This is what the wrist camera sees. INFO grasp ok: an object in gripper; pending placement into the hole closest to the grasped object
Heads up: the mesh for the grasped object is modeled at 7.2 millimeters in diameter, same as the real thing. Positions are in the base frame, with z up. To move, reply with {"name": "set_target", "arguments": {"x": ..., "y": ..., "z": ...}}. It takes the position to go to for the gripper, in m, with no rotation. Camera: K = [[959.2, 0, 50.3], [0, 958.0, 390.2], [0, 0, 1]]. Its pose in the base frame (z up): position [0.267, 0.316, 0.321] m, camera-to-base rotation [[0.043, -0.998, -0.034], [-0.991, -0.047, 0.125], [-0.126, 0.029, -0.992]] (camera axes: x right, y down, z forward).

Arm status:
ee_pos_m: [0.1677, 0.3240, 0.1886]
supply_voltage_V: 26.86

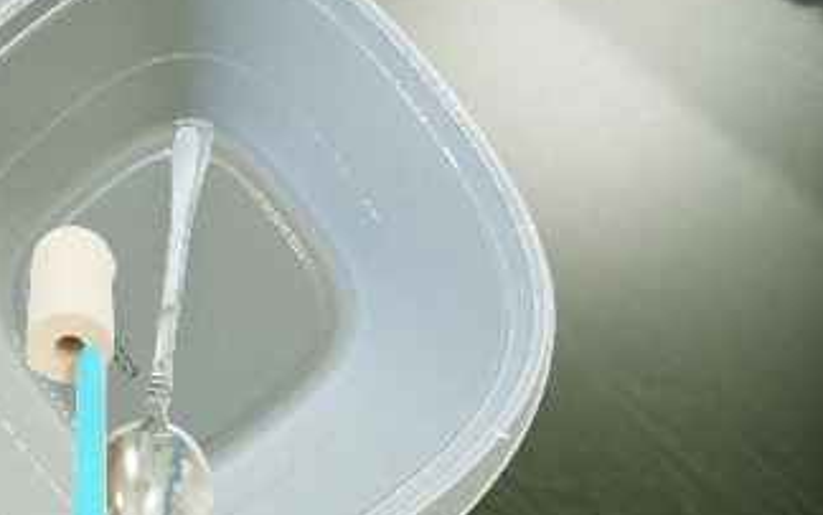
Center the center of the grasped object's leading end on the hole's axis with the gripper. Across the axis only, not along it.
{"name": "set_target", "arguments": {"x": 0.1679, "y": 0.3296, "z": 0.1895}}
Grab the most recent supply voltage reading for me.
26.86 V
